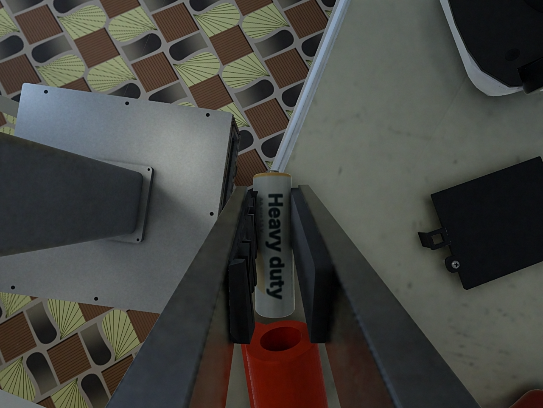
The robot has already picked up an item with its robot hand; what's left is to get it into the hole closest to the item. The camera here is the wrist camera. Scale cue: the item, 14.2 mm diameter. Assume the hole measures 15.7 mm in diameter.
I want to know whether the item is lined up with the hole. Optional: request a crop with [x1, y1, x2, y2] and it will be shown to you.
[170, 178, 400, 408]
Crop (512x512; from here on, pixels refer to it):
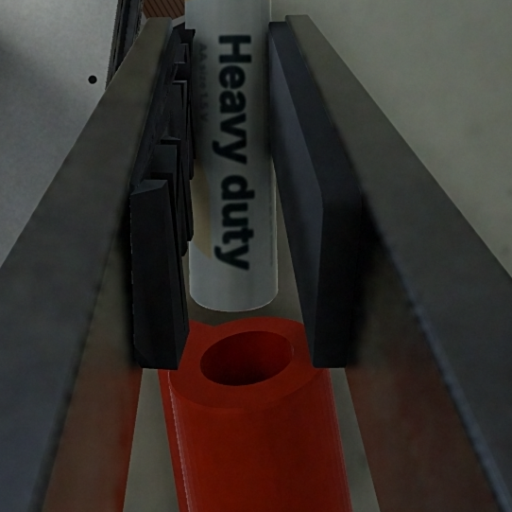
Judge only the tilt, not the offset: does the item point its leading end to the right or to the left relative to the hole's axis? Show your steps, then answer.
Leading end at [233, 295]
30 mm back along its center line: [229, 108]
If it were straight, that would be at [204, 111]
The difference has a component of 25.7 px to the right
At about 6.12 px/mm, that's 25.7 / 6.12 = 4.2 mm
Its back end leans asin(4.2 / 30) = 8° that way, so its leading end points to the left
Answer: left
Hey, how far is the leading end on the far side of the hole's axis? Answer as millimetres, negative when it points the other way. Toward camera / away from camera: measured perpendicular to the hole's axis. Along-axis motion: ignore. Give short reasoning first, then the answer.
Leading end at [233, 295], hole at [246, 356]
Gap along the axis ≈ 11.3 mm
Pushed straight in, it lands at [245, 365]
Its miss has a component of 9.1 px nearer to the camera
Scale that way ≈ 3.42 px/mm
Offset = 9.1 / 3.42 = 2.7 mm
Answer: -2.7
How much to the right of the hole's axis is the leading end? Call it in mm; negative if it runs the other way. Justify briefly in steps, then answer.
Leading end at [233, 295], hole at [246, 356]
Gap along the axis ≈ 11.3 mm
Pushed straight in, it lands at [245, 365]
Its miss has a component of 3.0 px to the left
Scale that way ≈ 6.13 px/mm
Offset = 3.0 / 6.13 = 0.5 mm
Answer: -0.5
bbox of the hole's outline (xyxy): [199, 331, 293, 385]
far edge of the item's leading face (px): [231, 278]
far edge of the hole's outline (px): [242, 332]
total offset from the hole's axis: 2.7 mm
